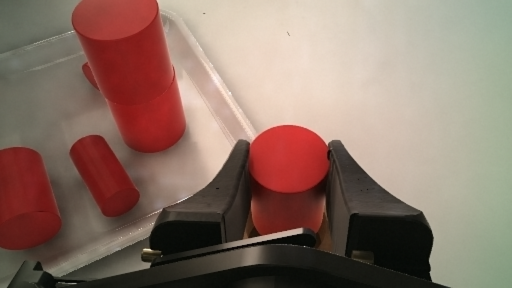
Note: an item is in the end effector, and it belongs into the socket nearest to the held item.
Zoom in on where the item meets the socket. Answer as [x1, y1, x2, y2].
[200, 108, 380, 288]
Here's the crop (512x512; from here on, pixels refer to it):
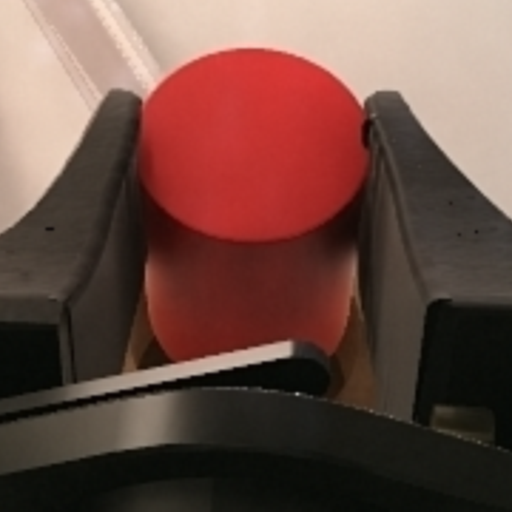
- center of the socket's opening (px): [243, 324]
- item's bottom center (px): [248, 301]
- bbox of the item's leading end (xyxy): [148, 216, 348, 393]
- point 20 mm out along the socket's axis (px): [247, 267]
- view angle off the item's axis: 28.4 degrees
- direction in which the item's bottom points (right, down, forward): [0.04, 0.60, 0.80]
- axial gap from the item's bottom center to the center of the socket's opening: 2.0 mm
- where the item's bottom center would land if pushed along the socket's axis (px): [247, 306]
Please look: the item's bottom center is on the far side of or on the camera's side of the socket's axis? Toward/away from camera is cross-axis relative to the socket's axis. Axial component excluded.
far side
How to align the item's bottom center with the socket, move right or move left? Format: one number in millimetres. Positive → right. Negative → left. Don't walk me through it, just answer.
-0.5
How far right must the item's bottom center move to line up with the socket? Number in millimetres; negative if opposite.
-0.5
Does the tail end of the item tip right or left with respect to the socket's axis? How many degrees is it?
left, 1.1 degrees
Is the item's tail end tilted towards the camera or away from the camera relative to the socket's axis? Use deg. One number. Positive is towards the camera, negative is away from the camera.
-0.2
